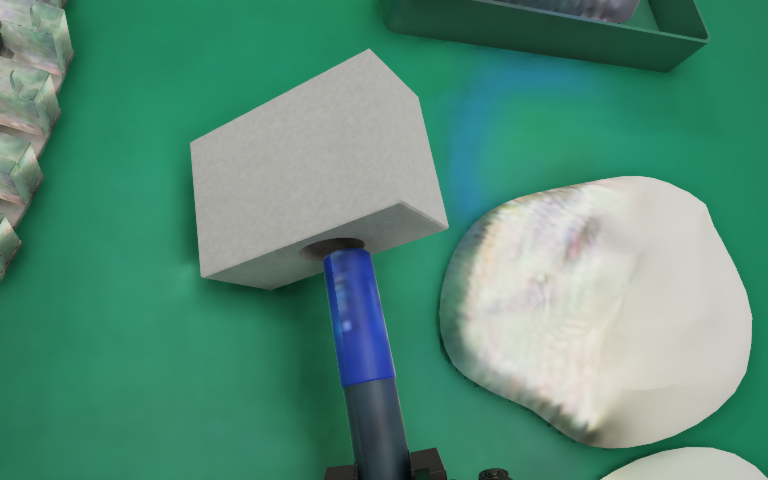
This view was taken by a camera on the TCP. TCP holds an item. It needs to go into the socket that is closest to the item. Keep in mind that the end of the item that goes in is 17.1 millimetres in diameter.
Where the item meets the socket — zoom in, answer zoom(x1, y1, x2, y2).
zoom(210, 200, 470, 460)
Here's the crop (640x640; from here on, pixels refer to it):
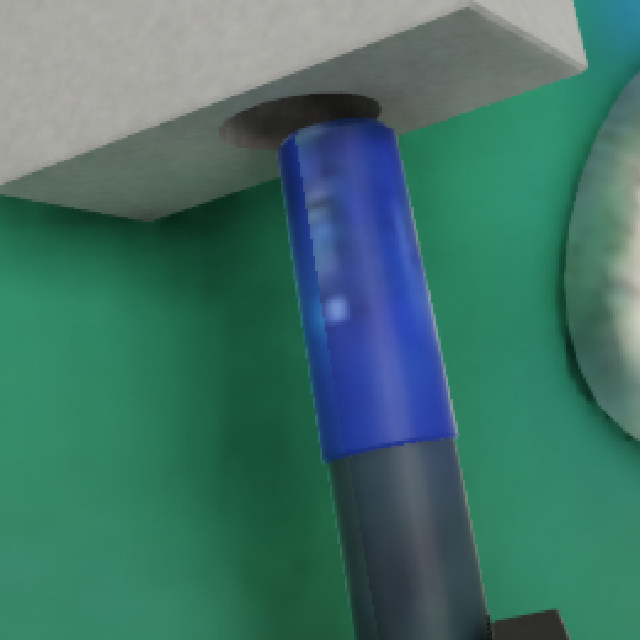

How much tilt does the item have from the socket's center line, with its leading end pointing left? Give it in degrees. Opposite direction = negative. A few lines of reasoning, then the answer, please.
Leading end at x=335, y=136
50 mm back along its center line: x=401, y=513
If it were straight, that would be at x=399, y=513
The difference has a component of 2.5 px right
At about 8.04 px/mm, that's 2.5 / 8.04 = 0.3 mm
Its back end leans asin(0.3 / 50) = 0° that way
=> 0

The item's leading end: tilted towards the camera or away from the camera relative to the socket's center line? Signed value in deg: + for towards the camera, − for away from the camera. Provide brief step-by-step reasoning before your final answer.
If it were straight, the item would be seen about 73° from end-on
It's seen about 72° from end-on
Its back end leans 73 - 72 = 1° towards the camera, so its leading end points away from the camera
=> -1

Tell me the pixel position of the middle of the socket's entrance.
x=300, y=122

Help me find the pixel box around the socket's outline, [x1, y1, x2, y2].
[218, 92, 380, 149]

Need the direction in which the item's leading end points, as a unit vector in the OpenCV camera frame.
[-0.19, -0.93, 0.32]

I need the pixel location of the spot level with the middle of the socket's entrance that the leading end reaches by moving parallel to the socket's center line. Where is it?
x=331, y=117
